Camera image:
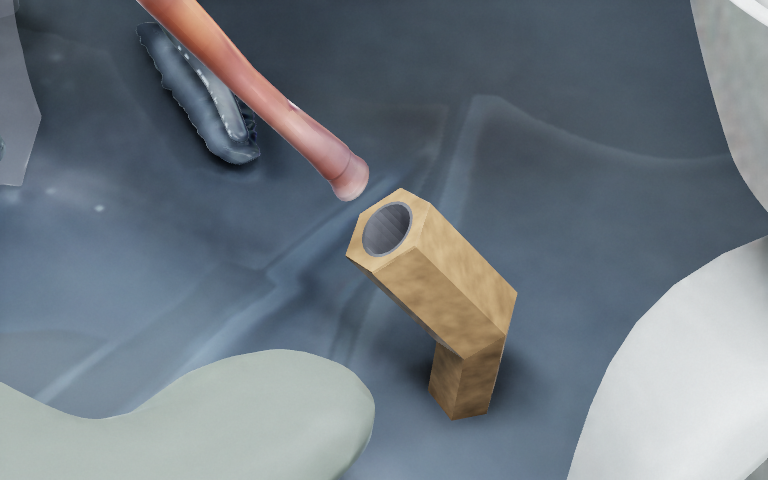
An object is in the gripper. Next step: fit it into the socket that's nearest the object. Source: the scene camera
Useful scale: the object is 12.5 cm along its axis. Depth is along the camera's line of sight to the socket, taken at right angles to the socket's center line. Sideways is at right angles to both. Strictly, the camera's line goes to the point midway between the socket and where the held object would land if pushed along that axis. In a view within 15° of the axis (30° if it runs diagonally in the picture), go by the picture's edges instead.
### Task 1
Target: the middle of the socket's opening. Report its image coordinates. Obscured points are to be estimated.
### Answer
(386, 229)

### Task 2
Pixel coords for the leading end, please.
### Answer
(355, 184)

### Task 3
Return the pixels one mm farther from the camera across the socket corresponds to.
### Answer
2.5

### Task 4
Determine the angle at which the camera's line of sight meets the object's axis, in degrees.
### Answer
55

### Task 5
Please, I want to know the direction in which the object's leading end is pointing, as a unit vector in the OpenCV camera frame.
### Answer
[0.58, 0.55, 0.60]

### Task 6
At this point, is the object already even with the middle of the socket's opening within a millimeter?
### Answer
no

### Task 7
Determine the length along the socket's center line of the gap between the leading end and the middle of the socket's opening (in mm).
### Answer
19.1

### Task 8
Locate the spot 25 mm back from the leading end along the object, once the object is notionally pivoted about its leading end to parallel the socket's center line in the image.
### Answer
(287, 117)

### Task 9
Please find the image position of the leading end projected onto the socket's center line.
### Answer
(338, 182)

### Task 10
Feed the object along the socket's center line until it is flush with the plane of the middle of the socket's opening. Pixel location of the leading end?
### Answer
(403, 231)

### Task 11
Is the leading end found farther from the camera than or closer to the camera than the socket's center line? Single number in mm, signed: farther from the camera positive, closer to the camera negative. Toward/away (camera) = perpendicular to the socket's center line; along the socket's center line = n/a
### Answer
-5.3

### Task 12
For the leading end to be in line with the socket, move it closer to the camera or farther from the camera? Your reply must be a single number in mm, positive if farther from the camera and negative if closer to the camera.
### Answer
5.3
